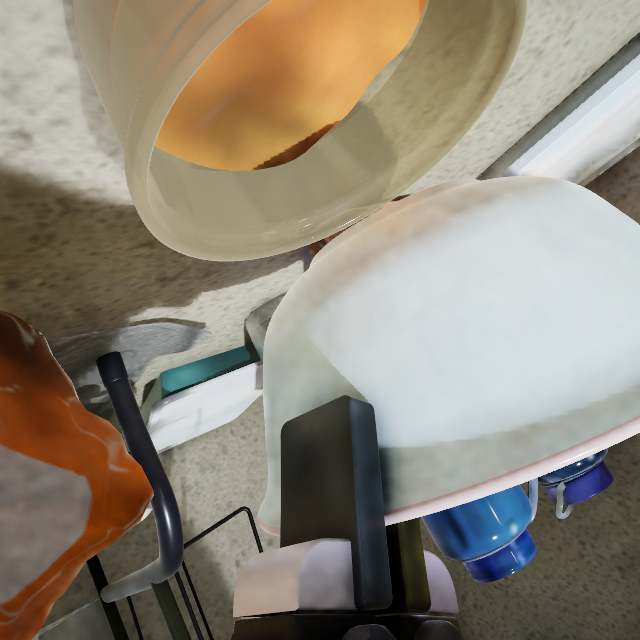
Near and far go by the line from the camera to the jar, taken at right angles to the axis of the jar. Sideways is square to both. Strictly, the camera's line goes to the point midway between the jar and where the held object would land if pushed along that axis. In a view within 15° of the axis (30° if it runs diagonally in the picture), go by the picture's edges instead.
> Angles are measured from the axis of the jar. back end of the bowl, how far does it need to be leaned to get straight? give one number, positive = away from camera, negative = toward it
-6.5°
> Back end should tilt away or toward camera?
toward
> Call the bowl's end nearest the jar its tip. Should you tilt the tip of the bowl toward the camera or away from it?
away
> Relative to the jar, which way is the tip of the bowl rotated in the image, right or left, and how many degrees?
Right, 5.5 degrees
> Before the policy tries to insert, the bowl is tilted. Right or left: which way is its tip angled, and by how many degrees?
Right, 5.5 degrees
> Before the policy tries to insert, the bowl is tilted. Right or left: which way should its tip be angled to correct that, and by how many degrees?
Left, 5.5 degrees
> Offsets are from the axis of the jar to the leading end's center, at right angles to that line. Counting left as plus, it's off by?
-1 mm
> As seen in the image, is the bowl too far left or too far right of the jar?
Too far right
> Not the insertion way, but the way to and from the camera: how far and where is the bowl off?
43 mm too far from the camera
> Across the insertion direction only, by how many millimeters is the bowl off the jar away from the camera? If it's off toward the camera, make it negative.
+43 mm
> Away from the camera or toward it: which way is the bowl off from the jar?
away
